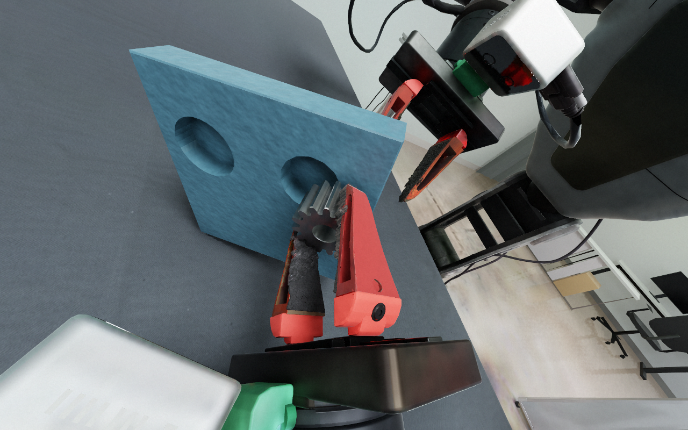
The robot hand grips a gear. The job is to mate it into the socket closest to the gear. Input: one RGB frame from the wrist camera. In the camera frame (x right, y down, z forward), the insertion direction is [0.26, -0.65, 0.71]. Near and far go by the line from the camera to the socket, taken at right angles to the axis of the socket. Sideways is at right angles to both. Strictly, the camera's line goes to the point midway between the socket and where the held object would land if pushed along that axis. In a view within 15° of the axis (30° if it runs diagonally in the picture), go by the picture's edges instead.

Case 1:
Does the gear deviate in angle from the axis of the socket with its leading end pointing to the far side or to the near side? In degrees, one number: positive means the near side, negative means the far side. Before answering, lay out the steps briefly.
Leading end at (335, 206)
20 mm back along its center line: (327, 227)
If it were straight, that would be at (326, 226)
The difference has a component of 0.3 px to the far side
At about 1.09 px/mm, that's 0.3 / 1.09 = 0.3 mm
Its tail end leans asin(0.3 / 20) = 1° that way, so its leading end points to the near side
Answer: 1

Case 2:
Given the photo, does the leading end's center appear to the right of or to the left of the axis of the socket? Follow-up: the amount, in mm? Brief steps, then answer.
Leading end at (335, 206), socket at (310, 185)
Gap along the axis ≈ 5.0 mm
Pushed straight in, it lands at (337, 201)
Its miss has a component of 32.0 px right
Scale that way ≈ 1.48 px/mm
Offset = 32.0 / 1.48 = 21.6 mm
Answer: right, 21.6 mm

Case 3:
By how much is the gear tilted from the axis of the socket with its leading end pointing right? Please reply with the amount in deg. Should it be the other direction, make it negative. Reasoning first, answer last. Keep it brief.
Leading end at (335, 206)
20 mm back along its center line: (327, 227)
If it were straight, that would be at (326, 226)
The difference has a component of 1.6 px right
At about 1.65 px/mm, that's 1.6 / 1.65 = 1.0 mm
Its tail end leans asin(1.0 / 20) = 3° that way, so its leading end points left
Answer: -3

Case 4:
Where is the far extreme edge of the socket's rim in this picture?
(300, 205)

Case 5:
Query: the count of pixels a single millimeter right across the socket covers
1.5

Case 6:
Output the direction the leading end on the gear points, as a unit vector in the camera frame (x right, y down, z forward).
[0.22, -0.68, 0.70]

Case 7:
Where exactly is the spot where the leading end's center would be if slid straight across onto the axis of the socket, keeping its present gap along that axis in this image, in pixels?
(307, 189)

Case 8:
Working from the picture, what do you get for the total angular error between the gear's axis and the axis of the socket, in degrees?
3°
